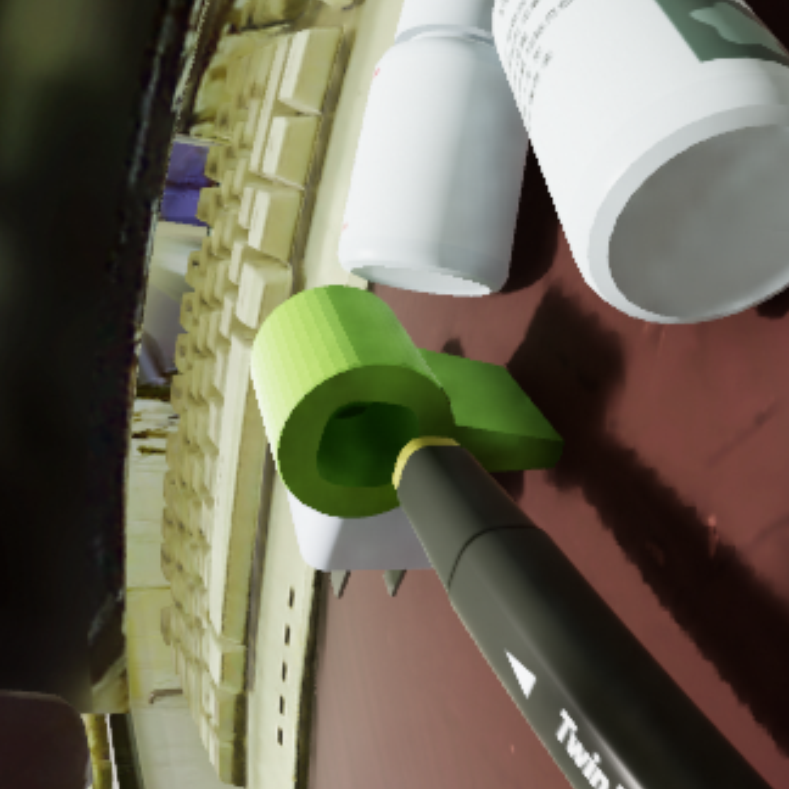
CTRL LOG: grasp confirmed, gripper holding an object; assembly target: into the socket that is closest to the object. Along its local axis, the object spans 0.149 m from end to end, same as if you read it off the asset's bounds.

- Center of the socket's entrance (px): (368, 445)
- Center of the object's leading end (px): (425, 463)
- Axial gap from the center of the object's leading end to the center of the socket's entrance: 1.2 mm
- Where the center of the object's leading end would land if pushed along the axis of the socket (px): (422, 459)
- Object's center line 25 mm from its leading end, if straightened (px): (485, 568)
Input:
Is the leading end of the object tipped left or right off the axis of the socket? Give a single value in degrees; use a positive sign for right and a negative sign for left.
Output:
-4
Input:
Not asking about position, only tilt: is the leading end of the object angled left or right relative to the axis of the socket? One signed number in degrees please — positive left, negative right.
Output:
4
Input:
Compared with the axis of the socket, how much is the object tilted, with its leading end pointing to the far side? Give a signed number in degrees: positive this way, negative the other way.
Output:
-1
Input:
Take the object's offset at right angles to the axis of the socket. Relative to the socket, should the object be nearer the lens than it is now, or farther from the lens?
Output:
Nearer
